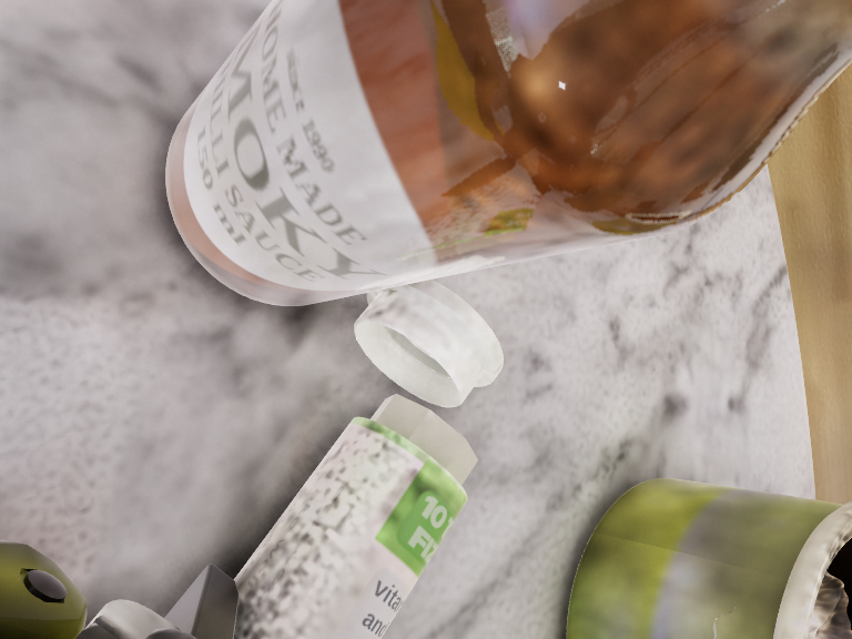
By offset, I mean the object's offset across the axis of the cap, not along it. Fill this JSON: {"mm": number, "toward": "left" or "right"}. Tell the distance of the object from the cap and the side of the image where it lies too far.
{"mm": 12.2, "toward": "right"}
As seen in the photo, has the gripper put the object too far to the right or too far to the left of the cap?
It has put it too far to the right.
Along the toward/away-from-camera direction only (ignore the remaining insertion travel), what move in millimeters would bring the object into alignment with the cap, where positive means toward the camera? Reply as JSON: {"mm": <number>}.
{"mm": 4.2}
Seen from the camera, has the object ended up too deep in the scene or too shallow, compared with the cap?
Too deep
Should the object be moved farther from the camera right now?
No
